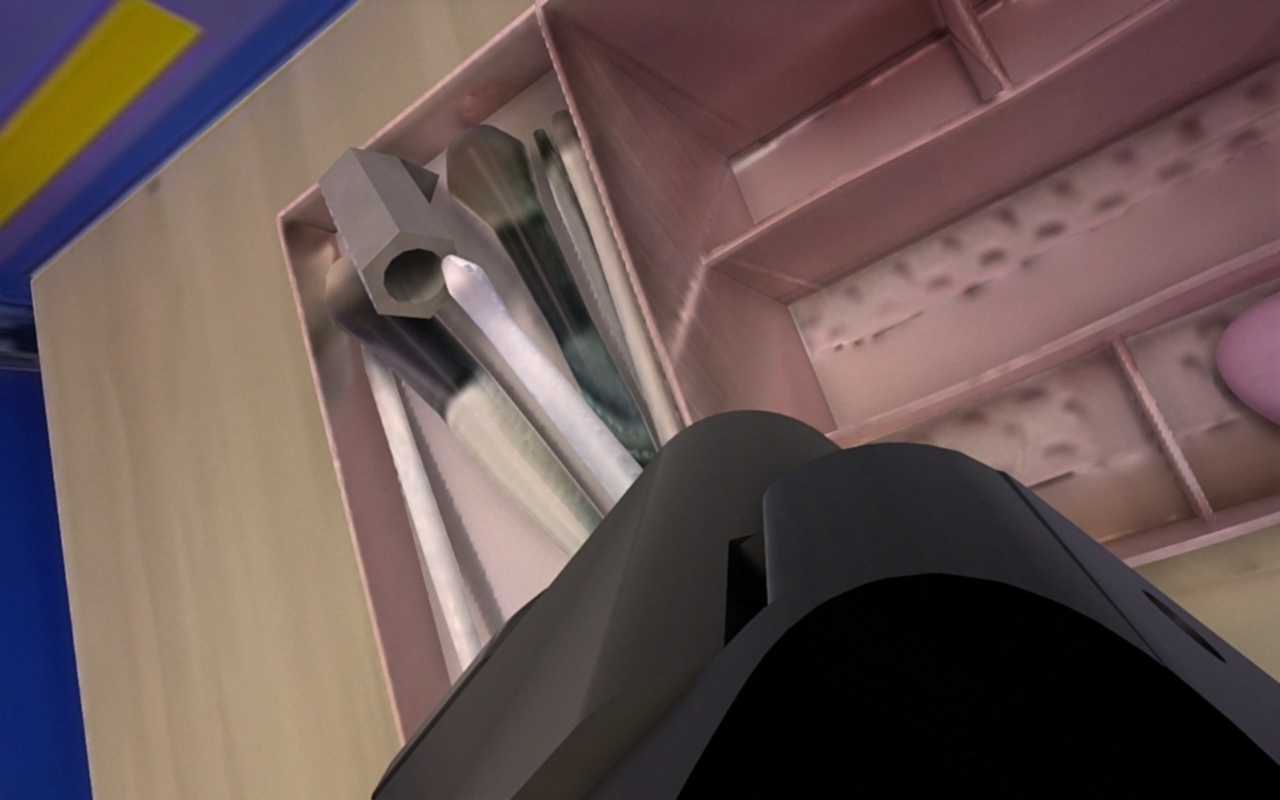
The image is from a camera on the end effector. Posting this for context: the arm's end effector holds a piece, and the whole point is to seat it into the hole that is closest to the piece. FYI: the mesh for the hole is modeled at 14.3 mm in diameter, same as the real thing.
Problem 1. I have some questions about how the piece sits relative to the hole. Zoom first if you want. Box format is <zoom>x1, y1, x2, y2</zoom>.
<zoom>350, 130, 550, 330</zoom>
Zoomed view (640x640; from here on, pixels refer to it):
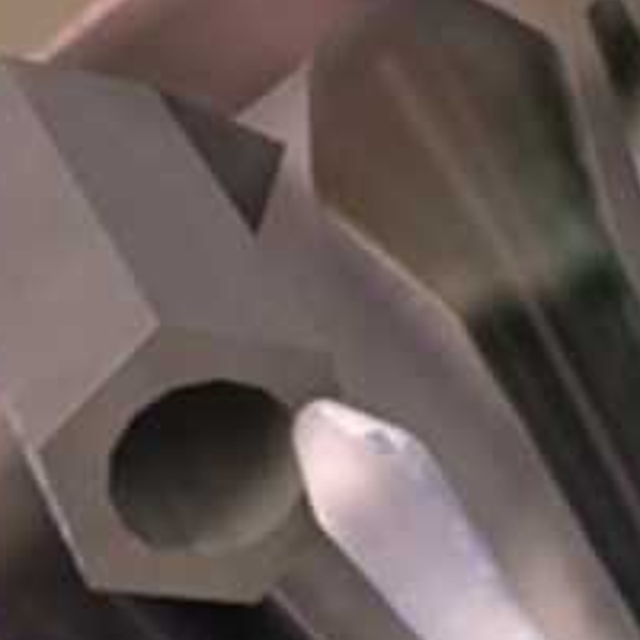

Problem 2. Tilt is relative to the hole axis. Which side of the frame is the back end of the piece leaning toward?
Right

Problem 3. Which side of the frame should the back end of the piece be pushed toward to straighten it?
Left

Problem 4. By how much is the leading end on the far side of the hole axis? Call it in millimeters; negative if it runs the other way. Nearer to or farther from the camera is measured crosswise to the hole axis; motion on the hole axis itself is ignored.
-1

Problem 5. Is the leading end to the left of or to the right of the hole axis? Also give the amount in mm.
8 mm right

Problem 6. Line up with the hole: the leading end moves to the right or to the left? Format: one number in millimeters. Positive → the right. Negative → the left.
-8

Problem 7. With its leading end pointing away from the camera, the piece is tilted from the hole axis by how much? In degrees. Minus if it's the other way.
-9

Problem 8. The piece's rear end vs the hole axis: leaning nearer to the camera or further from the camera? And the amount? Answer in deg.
9° further
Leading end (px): (318, 423)
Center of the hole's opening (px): (209, 470)
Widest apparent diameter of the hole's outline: 206 px
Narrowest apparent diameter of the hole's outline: 172 px
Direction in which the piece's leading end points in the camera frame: [-0.57, -0.64, 0.52]
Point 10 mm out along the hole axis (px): (251, 542)
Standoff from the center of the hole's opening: 3 mm
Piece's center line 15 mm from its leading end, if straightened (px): (389, 532)
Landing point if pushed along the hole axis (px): (304, 402)
